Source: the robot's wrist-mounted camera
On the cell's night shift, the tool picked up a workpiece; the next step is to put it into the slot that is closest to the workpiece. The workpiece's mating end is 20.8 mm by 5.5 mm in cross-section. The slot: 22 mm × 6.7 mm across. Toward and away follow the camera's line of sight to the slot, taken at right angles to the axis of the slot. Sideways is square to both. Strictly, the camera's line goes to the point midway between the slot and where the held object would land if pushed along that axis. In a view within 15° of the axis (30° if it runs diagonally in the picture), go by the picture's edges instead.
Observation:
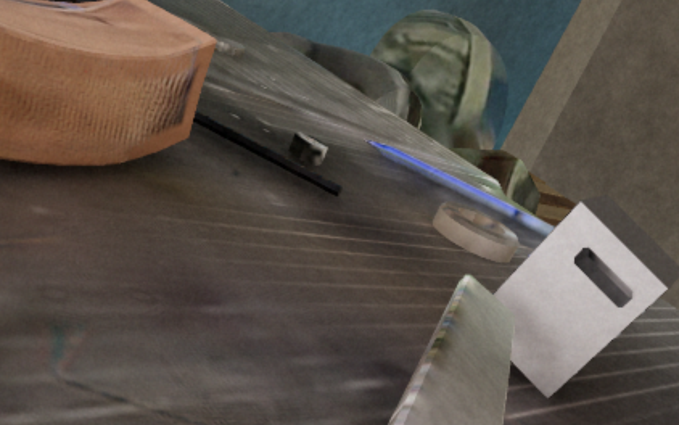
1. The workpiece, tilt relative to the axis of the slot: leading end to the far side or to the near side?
Far side
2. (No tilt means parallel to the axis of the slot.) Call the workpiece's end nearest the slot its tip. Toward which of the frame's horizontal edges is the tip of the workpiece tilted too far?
Toward the top edge
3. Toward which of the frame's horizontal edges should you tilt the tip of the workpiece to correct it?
Toward the bottom edge
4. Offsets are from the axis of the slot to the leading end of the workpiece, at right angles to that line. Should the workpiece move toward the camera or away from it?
toward
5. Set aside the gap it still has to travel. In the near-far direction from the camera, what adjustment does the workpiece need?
Move it nearer the camera.
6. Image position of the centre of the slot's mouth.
(603, 277)
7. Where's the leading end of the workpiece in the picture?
(488, 300)
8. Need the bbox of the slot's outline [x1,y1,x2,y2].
[574, 247, 632, 307]
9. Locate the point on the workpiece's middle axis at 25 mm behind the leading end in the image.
(482, 321)
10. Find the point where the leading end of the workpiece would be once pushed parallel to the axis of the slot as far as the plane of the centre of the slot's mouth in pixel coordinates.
(510, 289)
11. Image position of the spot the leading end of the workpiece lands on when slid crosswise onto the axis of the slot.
(587, 288)
